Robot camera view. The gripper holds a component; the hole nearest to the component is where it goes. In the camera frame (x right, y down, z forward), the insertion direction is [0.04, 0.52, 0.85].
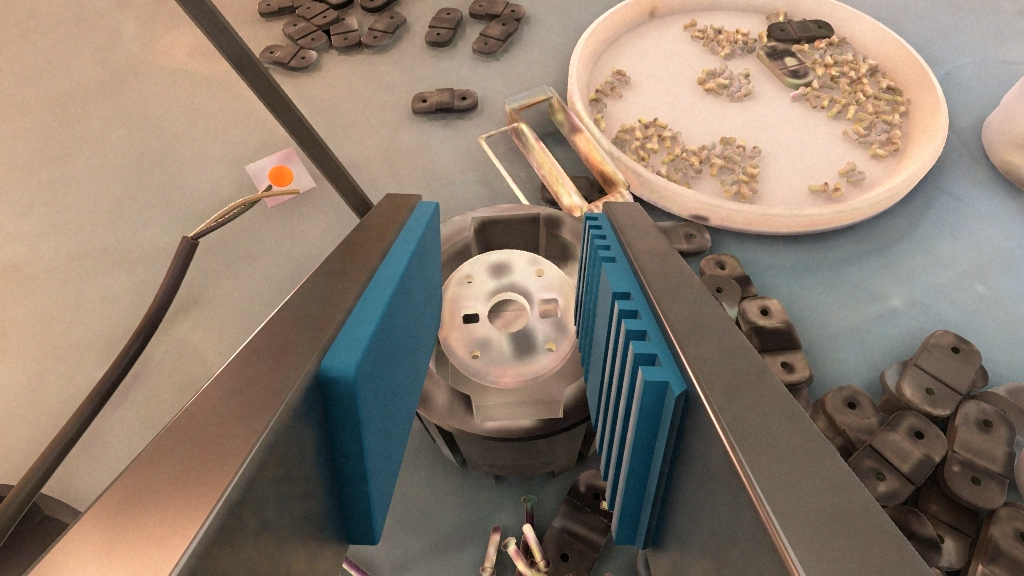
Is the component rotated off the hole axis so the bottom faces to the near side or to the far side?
Far side

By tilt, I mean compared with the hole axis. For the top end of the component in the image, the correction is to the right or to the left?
left

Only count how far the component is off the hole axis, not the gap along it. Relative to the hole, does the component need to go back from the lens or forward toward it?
Back from the lens, 4.0 mm.

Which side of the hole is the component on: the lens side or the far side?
the lens side

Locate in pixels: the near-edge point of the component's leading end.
[514, 388]

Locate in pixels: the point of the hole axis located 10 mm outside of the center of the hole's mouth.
[509, 276]

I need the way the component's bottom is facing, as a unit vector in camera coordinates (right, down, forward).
[-0.01, 0.44, 0.90]

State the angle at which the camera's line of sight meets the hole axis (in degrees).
29.5 degrees

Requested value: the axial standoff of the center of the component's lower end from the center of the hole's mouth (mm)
2.5 mm

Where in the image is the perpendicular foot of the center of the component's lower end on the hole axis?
[510, 298]

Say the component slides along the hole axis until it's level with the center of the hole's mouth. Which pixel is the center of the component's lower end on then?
[508, 324]
